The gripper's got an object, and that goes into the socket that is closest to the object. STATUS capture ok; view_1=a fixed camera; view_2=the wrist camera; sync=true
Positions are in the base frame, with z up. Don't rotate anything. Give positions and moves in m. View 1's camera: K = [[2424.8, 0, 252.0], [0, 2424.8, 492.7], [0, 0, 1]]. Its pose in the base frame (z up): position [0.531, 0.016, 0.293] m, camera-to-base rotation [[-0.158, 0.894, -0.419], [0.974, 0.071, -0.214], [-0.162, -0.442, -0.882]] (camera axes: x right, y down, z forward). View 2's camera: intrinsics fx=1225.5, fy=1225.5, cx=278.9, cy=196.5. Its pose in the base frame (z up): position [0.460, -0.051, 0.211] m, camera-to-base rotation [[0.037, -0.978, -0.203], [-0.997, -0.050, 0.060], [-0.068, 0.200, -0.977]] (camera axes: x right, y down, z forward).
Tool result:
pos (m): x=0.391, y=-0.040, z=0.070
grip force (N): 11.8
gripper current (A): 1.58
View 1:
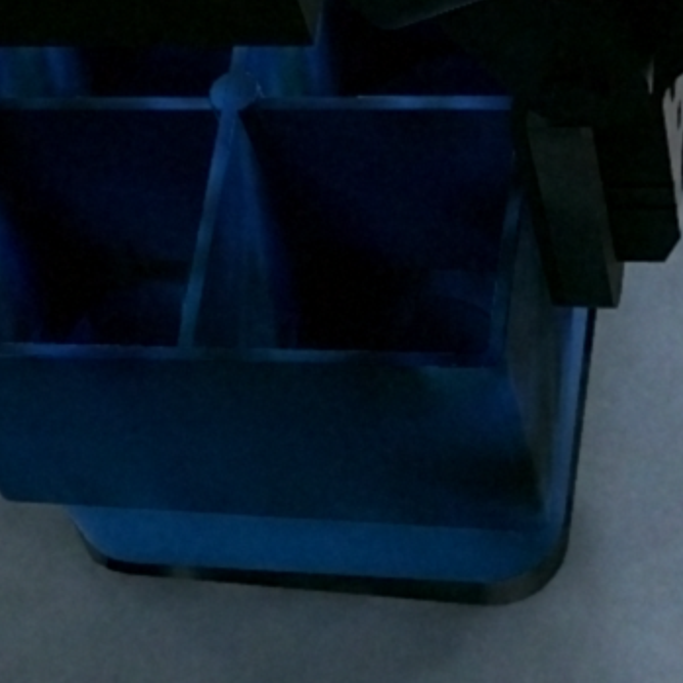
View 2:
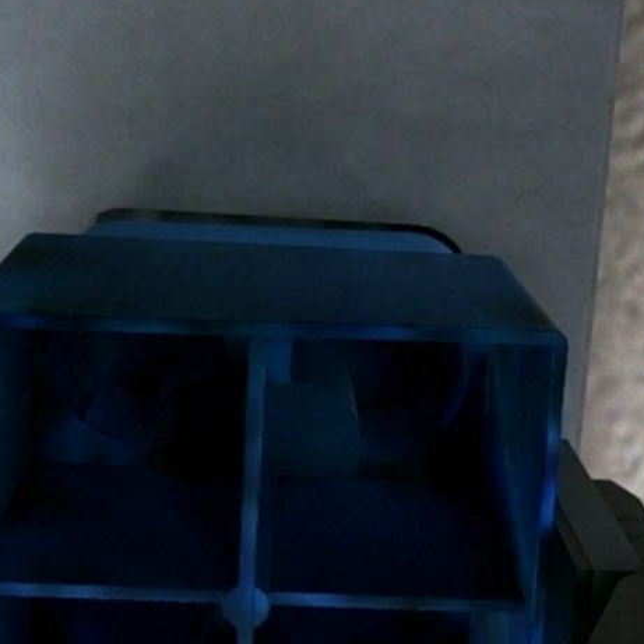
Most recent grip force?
11.8 N
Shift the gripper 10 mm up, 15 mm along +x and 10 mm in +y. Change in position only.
x=0.015, y=0.010, z=0.010
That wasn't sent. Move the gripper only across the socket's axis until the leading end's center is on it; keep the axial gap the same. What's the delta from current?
x=0.000, y=0.000, z=0.000
